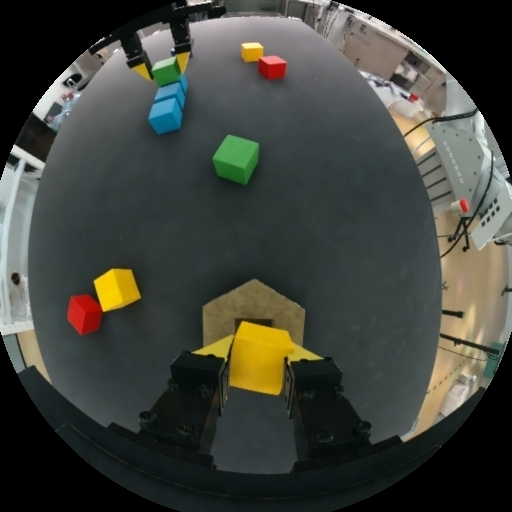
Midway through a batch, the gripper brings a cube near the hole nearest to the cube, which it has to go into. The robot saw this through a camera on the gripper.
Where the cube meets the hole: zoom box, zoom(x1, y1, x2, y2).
zoom(210, 290, 310, 390)
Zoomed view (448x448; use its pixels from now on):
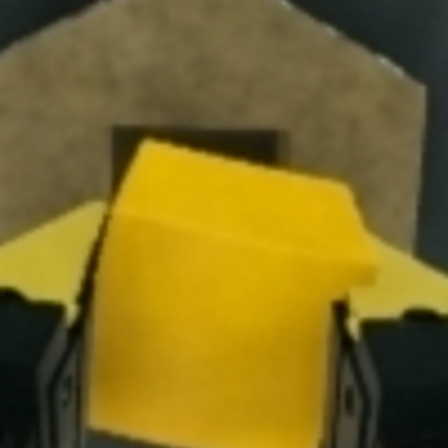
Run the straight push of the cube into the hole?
No. Swing the cube's tail end 4° right, pivoting on its leading end. Twist it 11° counterclockwise, as seen from its tail end. Shift the cube 4 mm left. Then push it straight in.
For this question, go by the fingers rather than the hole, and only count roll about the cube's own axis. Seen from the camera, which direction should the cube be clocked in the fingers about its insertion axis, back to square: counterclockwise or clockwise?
counterclockwise
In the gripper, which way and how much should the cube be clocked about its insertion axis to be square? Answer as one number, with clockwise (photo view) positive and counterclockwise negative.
-11°
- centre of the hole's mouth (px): [193, 214]
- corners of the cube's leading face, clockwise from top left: [143, 137], [349, 183], [294, 359], [99, 316]
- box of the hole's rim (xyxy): [100, 123, 290, 296]
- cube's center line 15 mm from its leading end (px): [219, 298]
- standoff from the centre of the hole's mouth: 19 mm
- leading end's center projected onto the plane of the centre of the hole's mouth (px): [216, 212]
